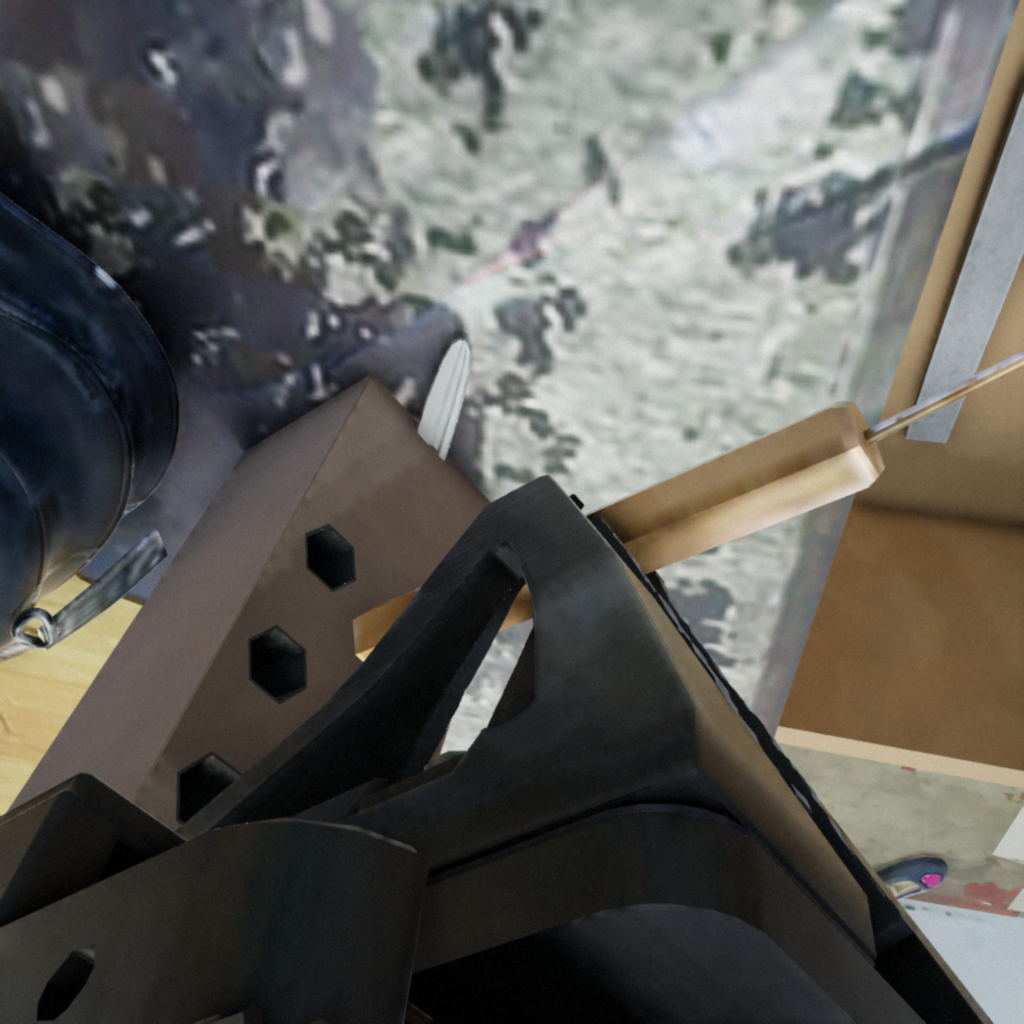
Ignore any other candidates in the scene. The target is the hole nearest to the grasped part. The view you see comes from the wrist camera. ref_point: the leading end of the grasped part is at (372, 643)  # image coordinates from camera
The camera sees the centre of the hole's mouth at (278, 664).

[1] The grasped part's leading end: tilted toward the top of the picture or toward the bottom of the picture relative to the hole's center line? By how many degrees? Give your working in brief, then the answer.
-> Leading end at (372, 643)
50 mm back along its center line: (651, 525)
If it were straight, that would be at (649, 534)
The difference has a component of 7.4 px toward the top of the picture
At about 8.0 px/mm, that's 7.4 / 8.0 = 0.9 mm
Its rear end leans asin(0.9 / 50) = 1° that way, so its leading end points toward the bottom of the picture
So: 1° down
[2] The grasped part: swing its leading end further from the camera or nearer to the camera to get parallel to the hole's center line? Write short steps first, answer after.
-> If it were straight, the grasped part would be seen about 47° from end-on
It's seen about 49° from end-on
Its rear end leans 49 - 47 = 2° further from the camera, so its leading end points nearer to the camera
So: Further
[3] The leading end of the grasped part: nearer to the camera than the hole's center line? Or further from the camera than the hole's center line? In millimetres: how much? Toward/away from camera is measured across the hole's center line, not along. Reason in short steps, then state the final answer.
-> Leading end at (372, 643), hole at (278, 664)
Gap along the axis ≈ 17.7 mm
Pushed straight in, it lands at (297, 673)
Its miss has a component of 14.4 px further from the camera
Scale that way ≈ 4.79 px/mm
Offset = 14.4 / 4.79 = 3.0 mm
So: 3.0 mm further
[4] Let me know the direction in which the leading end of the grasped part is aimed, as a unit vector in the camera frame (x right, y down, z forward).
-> [-0.77, 0.37, 0.52]
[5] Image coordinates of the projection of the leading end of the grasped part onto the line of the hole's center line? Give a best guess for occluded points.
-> (353, 633)
